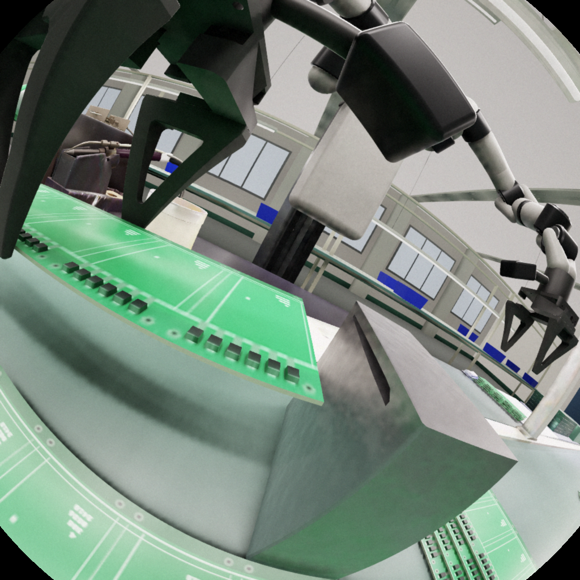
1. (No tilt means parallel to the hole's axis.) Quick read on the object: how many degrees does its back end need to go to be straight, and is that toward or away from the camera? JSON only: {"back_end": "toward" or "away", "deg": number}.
{"back_end": "away", "deg": 8}
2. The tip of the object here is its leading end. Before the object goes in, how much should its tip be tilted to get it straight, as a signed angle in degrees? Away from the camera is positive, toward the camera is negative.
-8°
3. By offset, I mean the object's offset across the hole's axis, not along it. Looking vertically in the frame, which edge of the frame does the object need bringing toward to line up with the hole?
The top edge
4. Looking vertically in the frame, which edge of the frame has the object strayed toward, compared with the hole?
The bottom edge
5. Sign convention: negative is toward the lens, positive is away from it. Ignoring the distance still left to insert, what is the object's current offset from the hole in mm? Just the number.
-3.9
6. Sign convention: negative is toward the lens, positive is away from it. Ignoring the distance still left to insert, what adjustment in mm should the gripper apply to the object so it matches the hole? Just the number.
3.9
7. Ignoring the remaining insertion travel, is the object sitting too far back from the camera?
No.
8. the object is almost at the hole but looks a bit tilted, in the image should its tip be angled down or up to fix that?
its tip should be angled down.
